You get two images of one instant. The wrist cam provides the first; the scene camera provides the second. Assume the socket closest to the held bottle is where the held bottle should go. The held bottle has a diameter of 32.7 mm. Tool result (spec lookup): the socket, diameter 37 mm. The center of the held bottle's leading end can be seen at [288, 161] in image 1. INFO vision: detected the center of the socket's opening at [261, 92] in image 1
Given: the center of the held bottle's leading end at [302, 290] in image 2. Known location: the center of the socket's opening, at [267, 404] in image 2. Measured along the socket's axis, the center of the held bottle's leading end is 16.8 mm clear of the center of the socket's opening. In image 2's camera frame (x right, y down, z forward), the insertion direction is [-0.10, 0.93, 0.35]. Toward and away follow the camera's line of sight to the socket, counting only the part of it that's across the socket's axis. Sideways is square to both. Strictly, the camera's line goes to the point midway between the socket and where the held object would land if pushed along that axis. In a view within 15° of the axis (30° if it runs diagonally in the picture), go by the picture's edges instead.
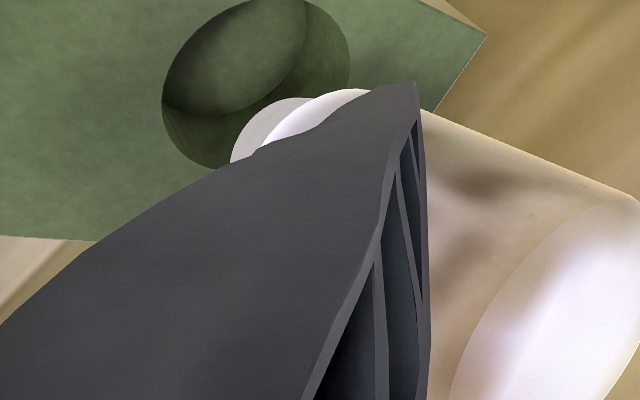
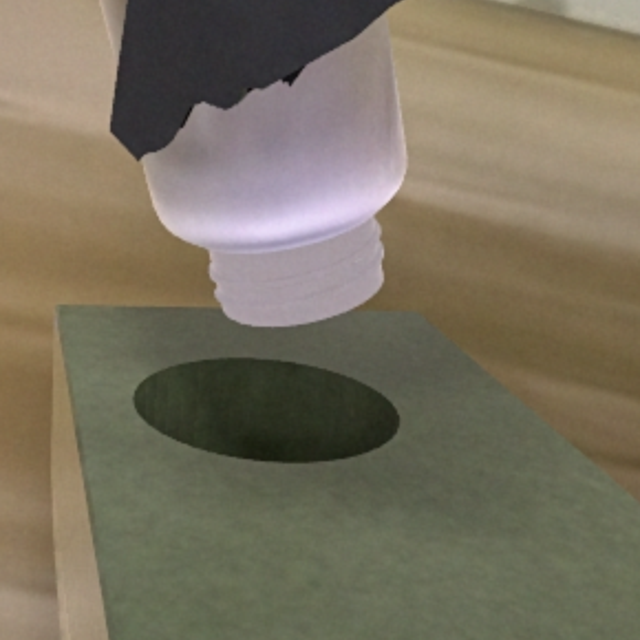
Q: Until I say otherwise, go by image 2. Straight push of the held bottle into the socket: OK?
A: No. Swing the held bottle's back end 16° to the right and 7° away from the viewer, pivoting on its leading end. Shift the held bottle 3.1 mm to the left. Then push it straight in.
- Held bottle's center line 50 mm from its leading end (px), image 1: [523, 318]
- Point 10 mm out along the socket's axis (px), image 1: [283, 123]
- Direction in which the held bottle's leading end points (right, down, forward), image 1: [-0.54, -0.39, 0.75]
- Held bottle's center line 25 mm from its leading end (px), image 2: [264, 105]
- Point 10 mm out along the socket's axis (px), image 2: [274, 336]
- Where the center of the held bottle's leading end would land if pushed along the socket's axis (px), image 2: [289, 405]
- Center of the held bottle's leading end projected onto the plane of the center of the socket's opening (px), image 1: [251, 105]
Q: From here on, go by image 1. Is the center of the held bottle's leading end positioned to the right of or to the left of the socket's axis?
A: Left
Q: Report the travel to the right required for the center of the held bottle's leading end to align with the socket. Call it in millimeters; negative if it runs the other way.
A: 2.9
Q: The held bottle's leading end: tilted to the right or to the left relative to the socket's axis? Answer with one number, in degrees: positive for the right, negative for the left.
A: -14
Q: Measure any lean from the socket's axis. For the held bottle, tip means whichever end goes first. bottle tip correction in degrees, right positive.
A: 14
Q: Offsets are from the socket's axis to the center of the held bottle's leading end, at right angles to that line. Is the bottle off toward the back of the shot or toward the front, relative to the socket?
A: Toward the back
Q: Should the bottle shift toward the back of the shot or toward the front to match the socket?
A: Toward the front
